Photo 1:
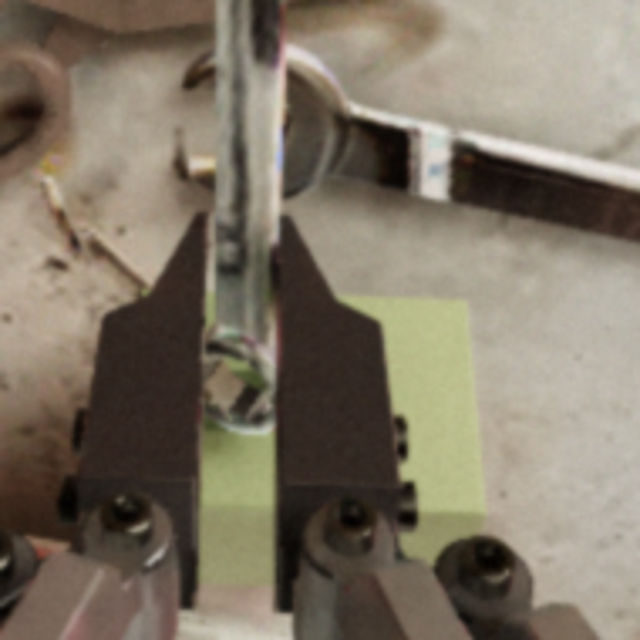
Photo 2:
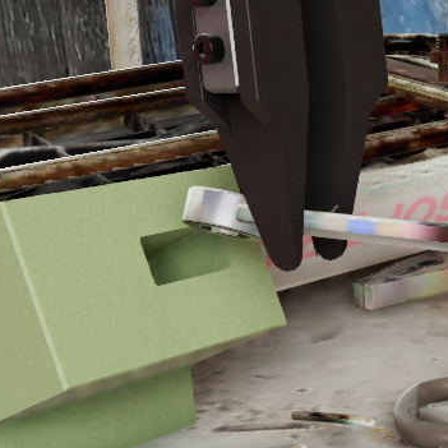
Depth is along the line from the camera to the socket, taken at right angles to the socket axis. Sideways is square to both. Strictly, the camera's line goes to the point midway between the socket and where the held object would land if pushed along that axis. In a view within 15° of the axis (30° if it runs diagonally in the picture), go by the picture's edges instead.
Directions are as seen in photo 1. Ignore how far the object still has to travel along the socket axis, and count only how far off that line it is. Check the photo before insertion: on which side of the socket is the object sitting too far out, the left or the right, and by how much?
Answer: The left, 0.6 mm
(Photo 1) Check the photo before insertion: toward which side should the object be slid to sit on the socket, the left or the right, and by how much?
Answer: The right, 0.6 mm
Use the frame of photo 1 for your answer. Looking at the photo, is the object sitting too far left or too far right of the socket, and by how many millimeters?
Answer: Too far left, 0.6 mm
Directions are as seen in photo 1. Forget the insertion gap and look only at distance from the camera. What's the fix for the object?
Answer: Move it away from the camera.
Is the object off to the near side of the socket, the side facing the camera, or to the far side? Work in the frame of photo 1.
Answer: near
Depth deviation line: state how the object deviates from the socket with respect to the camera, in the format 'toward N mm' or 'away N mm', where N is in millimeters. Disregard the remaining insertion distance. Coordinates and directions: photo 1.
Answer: toward 6.7 mm
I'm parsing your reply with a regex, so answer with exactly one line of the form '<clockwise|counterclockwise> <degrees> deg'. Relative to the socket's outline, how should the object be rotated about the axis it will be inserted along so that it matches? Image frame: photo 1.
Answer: counterclockwise 22 deg
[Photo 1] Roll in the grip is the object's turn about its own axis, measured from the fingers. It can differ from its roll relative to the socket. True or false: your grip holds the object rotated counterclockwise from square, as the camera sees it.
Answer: False
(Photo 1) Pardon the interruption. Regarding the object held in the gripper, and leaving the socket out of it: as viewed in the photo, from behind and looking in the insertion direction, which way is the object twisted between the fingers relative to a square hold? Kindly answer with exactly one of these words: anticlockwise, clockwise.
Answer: clockwise
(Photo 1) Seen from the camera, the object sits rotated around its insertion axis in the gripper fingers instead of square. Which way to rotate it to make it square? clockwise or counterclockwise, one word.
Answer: counterclockwise
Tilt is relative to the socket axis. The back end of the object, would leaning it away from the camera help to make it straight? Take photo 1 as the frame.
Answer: No
